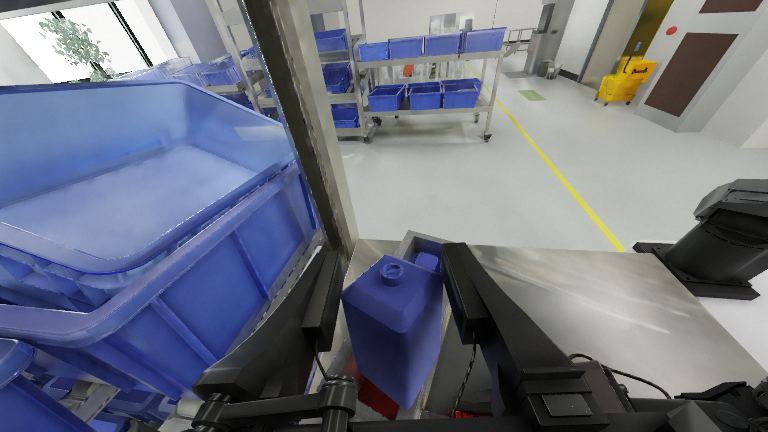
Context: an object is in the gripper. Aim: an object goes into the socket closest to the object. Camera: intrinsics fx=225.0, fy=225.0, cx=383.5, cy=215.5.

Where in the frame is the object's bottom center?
[398, 358]
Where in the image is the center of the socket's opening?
[379, 364]
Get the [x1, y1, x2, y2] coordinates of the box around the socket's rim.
[334, 321, 420, 423]
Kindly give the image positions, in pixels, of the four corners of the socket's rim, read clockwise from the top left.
[368, 321], [420, 346], [394, 423], [334, 384]
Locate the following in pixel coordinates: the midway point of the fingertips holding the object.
[391, 259]
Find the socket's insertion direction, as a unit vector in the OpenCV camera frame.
[0.08, 0.77, 0.64]
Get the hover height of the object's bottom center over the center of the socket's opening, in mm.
9.6 mm
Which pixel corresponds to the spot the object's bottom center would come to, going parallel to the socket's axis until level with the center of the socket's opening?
[399, 363]
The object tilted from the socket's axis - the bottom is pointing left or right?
Left
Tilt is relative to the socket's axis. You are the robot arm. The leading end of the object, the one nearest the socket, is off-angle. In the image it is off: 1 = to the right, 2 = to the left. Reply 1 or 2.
2
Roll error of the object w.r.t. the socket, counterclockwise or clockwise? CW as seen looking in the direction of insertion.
Clockwise
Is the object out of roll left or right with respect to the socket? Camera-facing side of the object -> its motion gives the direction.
Left
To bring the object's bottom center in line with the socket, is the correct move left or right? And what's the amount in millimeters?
Left, 14.3 mm
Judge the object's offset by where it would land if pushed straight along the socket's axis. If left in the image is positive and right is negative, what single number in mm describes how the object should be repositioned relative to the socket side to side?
+14.3 mm
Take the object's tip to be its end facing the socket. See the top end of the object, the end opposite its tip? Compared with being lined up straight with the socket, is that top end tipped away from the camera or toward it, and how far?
Away from the camera, 13 degrees.
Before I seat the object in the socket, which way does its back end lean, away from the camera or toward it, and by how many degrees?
Away from the camera, by 13 degrees.
